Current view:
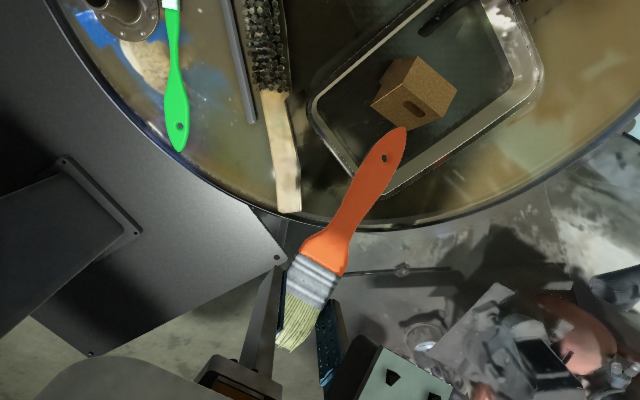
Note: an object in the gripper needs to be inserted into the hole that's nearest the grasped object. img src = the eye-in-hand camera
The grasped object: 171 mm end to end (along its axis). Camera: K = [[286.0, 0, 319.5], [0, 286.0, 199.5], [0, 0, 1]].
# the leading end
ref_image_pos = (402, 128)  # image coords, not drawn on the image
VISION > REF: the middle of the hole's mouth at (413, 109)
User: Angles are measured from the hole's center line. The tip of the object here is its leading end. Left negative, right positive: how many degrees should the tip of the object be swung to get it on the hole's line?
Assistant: -2.4°

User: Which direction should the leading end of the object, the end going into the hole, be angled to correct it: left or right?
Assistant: left

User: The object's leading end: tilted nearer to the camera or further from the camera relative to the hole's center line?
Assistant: nearer

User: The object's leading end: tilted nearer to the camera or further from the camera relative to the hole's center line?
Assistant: nearer
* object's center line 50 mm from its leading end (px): (366, 187)
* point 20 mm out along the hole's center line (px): (401, 132)
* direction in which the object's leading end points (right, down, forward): [0.53, -0.84, 0.10]
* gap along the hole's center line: 15.4 mm
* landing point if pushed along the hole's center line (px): (412, 110)
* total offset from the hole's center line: 2.1 mm
